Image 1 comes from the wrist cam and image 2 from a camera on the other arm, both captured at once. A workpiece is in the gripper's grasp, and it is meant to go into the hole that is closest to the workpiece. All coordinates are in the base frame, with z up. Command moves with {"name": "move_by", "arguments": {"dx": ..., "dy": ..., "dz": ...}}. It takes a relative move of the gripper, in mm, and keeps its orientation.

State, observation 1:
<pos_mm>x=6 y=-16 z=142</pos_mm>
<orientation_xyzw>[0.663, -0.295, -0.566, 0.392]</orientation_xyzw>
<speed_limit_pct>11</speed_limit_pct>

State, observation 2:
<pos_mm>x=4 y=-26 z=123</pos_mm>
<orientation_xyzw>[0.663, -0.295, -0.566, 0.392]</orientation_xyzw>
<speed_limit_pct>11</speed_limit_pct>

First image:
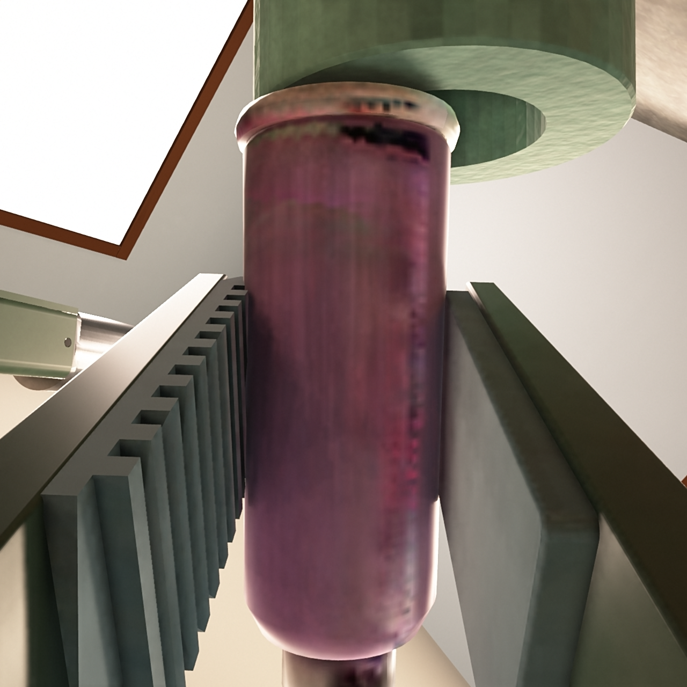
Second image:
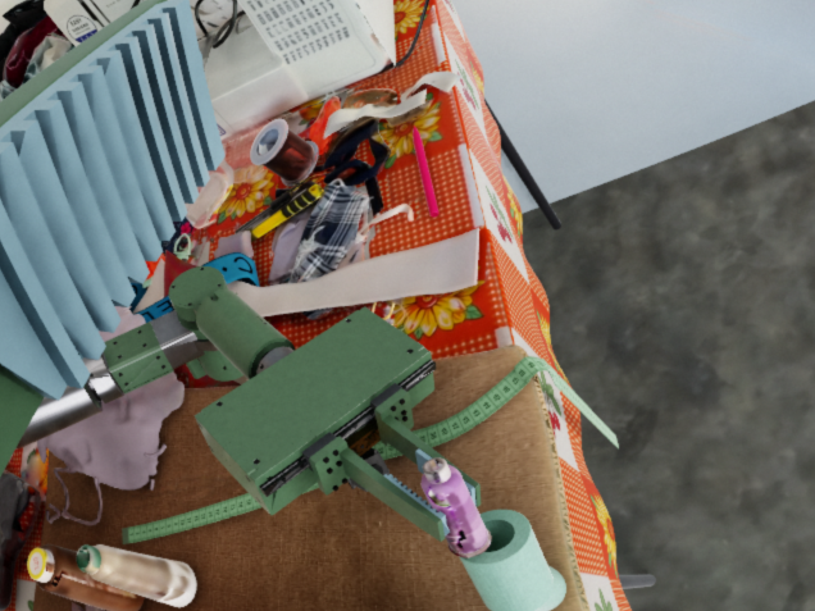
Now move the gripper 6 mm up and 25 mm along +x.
{"name": "move_by", "arguments": {"dx": 25, "dy": 0, "dz": 6}}
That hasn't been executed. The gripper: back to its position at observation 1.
{"name": "move_by", "arguments": {"dx": 2, "dy": 10, "dz": 19}}
